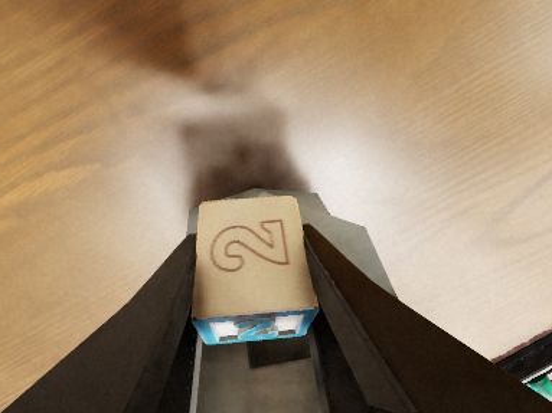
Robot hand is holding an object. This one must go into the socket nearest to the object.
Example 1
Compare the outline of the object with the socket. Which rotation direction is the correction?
Counterclockwise

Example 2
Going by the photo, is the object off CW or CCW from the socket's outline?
It's off 4.2° CW.

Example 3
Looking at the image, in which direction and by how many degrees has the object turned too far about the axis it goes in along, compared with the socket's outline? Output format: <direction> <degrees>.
clockwise 4.2

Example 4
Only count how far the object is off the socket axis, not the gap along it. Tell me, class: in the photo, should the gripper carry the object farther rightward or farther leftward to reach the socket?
It should carry it farther rightward.

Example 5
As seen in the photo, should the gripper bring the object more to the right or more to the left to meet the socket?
It should bring it more to the right.

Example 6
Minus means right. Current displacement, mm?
13 mm
